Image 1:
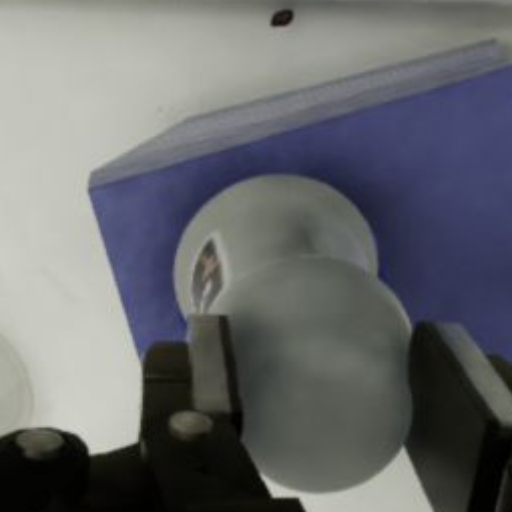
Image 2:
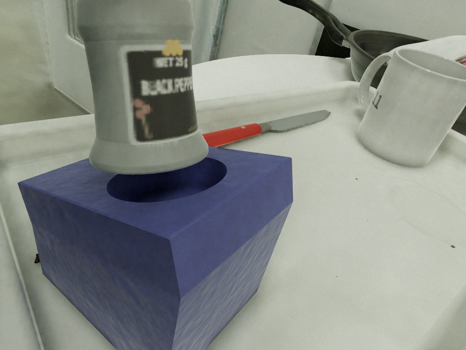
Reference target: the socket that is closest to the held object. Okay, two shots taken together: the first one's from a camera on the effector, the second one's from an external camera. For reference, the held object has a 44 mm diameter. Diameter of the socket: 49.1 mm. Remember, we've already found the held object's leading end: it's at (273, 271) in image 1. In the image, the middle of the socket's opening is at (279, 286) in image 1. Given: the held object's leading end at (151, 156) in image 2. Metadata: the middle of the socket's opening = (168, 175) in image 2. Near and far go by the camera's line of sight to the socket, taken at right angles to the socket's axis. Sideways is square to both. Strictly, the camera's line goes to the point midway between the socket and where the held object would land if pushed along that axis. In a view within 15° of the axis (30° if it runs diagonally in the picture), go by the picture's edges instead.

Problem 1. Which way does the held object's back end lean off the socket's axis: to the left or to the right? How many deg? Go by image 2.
4.4° right
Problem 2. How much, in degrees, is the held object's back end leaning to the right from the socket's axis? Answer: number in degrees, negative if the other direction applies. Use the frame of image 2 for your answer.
4.4
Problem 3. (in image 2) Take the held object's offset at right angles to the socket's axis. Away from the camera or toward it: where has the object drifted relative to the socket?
Toward it
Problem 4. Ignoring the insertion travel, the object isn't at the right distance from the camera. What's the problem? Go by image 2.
It's too close to the camera.
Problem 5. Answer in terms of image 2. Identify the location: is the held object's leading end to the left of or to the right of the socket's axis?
Left
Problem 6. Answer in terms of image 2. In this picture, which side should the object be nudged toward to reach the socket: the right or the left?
It should be nudged toward the right.
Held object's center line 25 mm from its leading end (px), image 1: (288, 314)
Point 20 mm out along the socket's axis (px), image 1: (292, 313)
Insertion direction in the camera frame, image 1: [0.02, -0.36, 0.93]
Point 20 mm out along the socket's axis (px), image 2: (159, 128)
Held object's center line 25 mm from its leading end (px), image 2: (144, 89)
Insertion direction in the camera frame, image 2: [0.09, 0.93, 0.37]
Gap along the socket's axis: 11.1 mm
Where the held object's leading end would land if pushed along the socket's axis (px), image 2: (156, 182)
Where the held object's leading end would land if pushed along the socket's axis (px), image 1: (267, 257)
